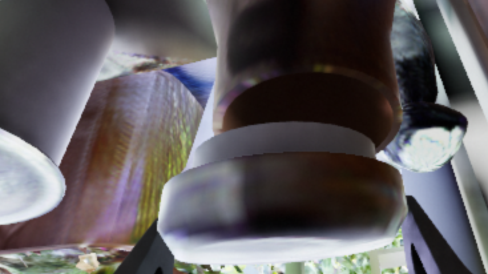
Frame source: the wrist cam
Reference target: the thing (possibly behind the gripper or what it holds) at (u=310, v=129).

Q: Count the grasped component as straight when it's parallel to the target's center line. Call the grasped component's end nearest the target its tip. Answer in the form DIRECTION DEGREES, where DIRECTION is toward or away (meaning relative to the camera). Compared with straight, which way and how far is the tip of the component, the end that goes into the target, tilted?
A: toward 11
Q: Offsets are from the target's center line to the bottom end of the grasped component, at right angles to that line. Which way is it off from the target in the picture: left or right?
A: Left
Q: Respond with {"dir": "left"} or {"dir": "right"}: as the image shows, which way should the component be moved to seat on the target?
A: {"dir": "right"}
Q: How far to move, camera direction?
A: 9 mm away from the camera.
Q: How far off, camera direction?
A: 9 mm too close to the camera.
